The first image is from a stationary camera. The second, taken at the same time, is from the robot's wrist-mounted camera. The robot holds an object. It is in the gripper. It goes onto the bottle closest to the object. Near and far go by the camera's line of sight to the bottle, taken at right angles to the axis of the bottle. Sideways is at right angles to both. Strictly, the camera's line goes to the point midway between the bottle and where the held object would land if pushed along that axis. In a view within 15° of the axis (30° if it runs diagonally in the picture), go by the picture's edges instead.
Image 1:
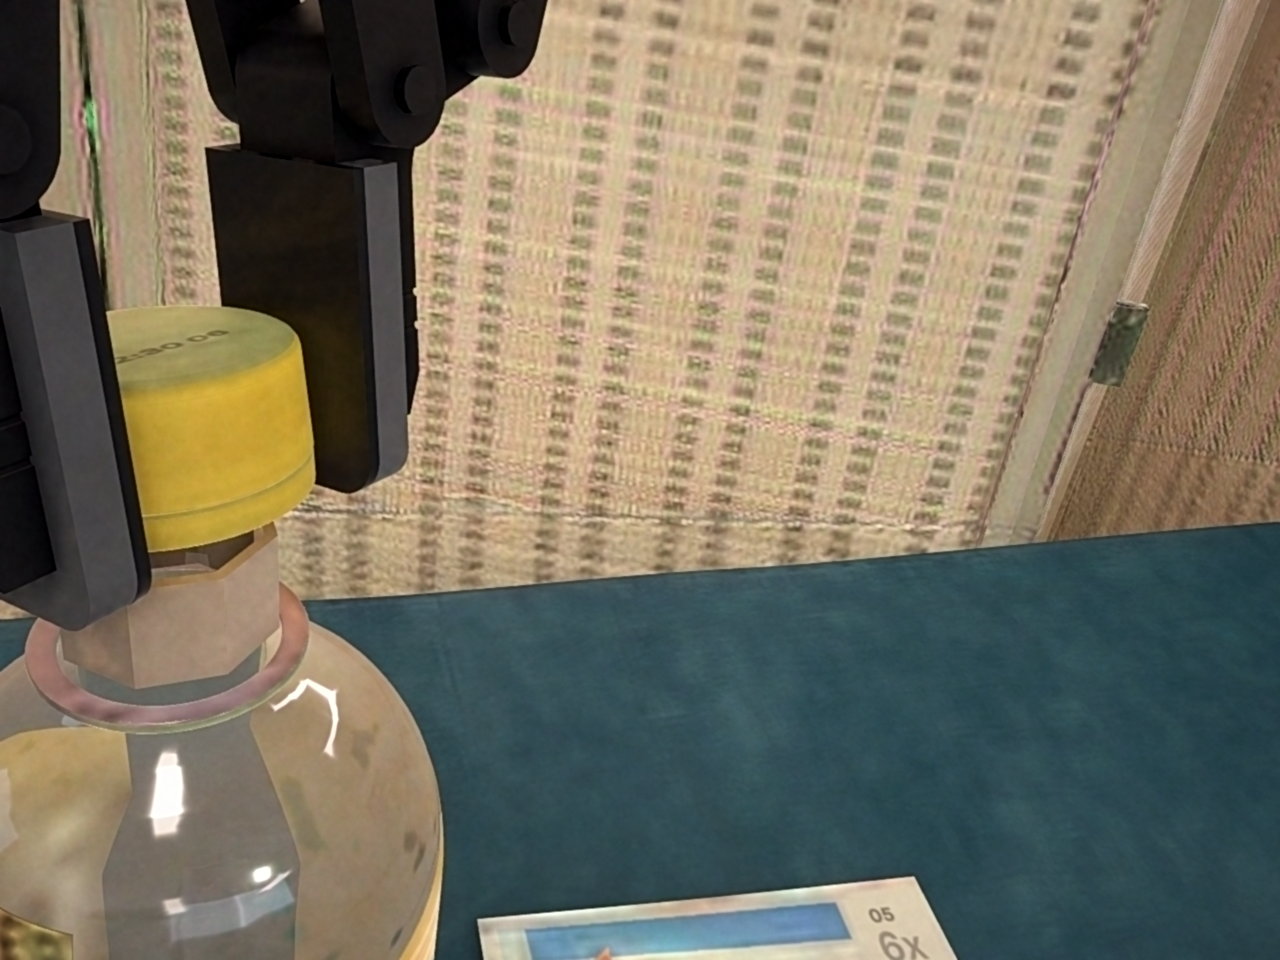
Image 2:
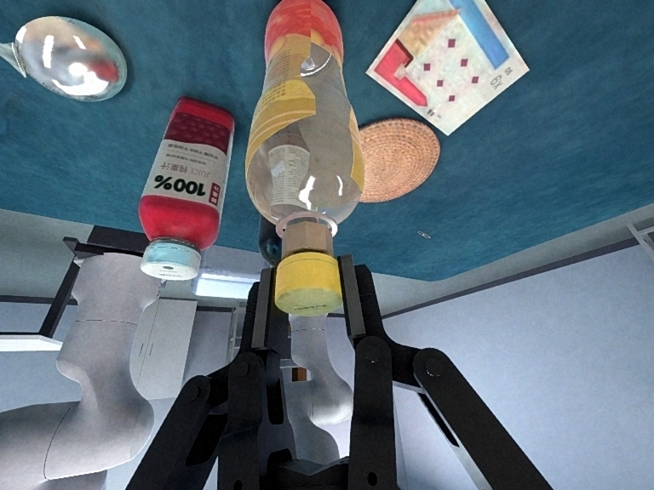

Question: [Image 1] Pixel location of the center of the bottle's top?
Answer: (164, 524)

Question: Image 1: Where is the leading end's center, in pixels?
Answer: (174, 491)

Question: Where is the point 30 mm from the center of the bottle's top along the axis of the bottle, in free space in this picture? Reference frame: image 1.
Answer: (145, 275)

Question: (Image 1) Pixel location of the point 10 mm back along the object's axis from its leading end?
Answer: (160, 405)

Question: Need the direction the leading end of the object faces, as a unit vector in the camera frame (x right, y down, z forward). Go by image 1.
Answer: [-0.02, 0.91, 0.40]

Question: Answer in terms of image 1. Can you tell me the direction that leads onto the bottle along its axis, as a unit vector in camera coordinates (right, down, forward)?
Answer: [-0.14, 0.85, 0.51]

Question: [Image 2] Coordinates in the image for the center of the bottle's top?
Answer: (307, 258)

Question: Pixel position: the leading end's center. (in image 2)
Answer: (309, 270)

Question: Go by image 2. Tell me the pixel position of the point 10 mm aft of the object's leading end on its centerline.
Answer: (309, 289)

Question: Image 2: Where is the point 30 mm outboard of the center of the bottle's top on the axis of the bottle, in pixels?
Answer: (309, 323)

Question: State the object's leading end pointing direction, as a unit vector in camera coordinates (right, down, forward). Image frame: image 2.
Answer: [-0.06, -0.79, 0.61]

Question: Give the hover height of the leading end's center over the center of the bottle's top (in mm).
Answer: 5.2

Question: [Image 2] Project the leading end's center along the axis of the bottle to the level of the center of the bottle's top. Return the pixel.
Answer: (309, 260)

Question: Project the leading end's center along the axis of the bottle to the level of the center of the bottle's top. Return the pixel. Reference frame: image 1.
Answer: (176, 530)

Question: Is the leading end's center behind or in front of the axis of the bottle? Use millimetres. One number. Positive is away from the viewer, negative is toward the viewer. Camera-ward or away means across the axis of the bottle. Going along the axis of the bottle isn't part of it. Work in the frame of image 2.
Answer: 1.8

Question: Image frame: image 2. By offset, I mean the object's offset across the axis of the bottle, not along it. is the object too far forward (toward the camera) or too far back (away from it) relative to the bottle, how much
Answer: too far back, 1.8 mm

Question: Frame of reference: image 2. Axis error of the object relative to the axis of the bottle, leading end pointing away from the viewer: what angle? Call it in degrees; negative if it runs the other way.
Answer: 10

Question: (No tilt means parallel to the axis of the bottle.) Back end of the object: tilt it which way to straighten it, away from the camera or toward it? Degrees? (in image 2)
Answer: Away from the camera, 10°

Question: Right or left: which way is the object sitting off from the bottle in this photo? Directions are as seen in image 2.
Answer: right
